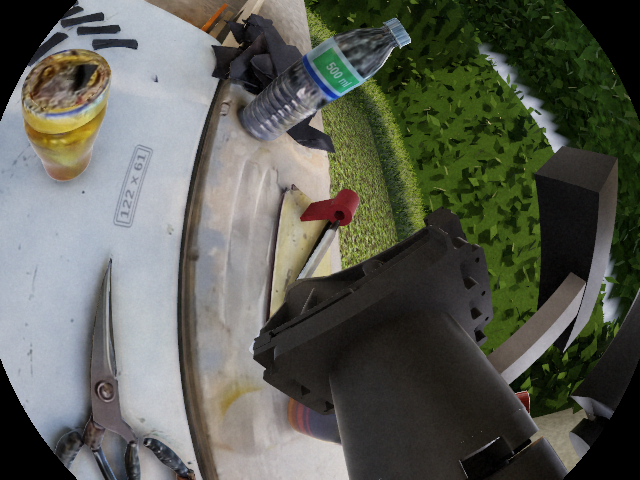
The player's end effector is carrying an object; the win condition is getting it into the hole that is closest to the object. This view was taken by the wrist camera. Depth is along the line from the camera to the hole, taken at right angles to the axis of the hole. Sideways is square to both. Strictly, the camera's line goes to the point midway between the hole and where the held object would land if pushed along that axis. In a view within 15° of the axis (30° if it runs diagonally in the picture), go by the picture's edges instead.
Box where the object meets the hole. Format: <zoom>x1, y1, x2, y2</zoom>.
<zoom>300, 170, 400, 270</zoom>
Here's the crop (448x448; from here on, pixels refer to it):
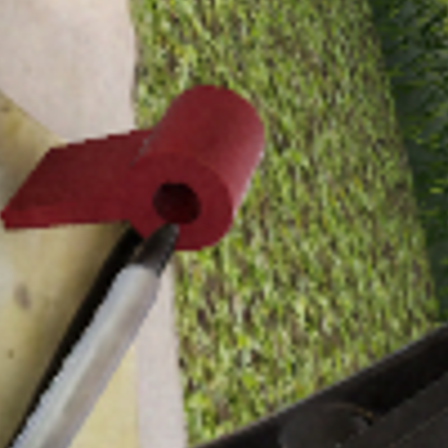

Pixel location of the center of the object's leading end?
(172, 227)

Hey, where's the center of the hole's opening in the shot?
(176, 203)

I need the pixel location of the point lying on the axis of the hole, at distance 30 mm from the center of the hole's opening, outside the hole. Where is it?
(138, 274)

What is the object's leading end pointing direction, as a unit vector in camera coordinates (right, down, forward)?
[0.39, -0.60, 0.70]

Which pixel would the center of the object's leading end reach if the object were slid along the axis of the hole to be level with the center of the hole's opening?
(182, 208)

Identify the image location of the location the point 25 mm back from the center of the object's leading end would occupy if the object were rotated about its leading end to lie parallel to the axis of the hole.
(140, 289)

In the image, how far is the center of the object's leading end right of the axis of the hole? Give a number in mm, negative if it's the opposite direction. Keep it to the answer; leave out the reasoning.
2
